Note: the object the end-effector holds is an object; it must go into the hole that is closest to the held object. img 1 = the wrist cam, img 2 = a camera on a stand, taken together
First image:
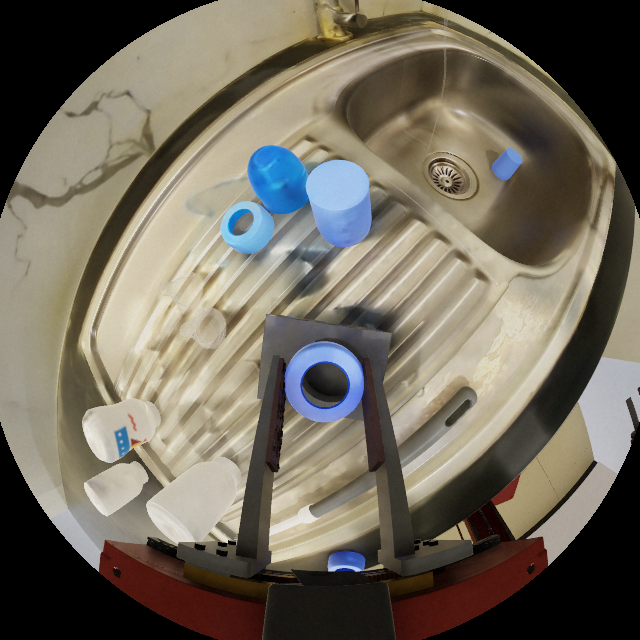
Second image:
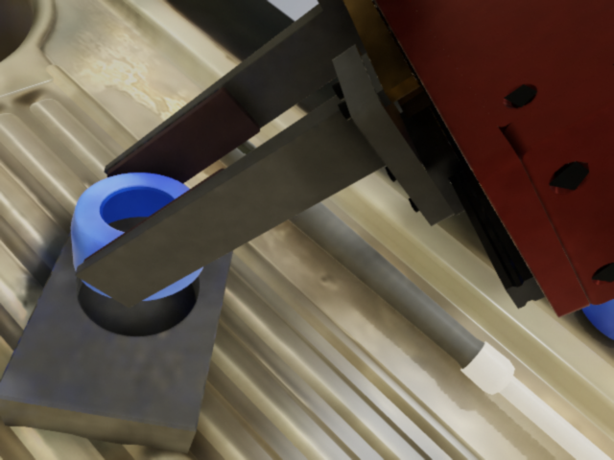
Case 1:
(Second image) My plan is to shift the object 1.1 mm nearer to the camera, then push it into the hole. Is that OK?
Not yet. That move goes the wrong way. Tilt the object's back end 5° to the right and 11° nearer to the camera, pivoting on its leading end. Shift the object 1.1 mm further from the camera. Then push it straight in.
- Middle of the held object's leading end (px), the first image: [323, 378]
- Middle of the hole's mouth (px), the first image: [330, 371]
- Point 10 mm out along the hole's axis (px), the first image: [328, 374]
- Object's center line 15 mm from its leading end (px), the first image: [324, 383]
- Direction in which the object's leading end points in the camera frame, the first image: [-0.01, 0.09, 1.00]
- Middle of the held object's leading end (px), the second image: [141, 254]
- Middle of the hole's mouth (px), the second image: [139, 282]
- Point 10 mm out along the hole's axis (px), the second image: [141, 268]
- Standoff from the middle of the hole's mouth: 20.8 mm
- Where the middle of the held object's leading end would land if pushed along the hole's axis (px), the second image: [139, 285]
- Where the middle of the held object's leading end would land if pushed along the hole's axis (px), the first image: [328, 370]

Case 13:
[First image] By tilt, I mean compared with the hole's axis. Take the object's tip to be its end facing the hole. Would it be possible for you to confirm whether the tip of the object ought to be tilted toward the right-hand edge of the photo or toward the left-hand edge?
It ought to be tilted toward the right-hand edge.

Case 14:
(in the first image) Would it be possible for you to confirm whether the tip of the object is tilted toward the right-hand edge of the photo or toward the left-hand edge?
It is tilted toward the left-hand edge.
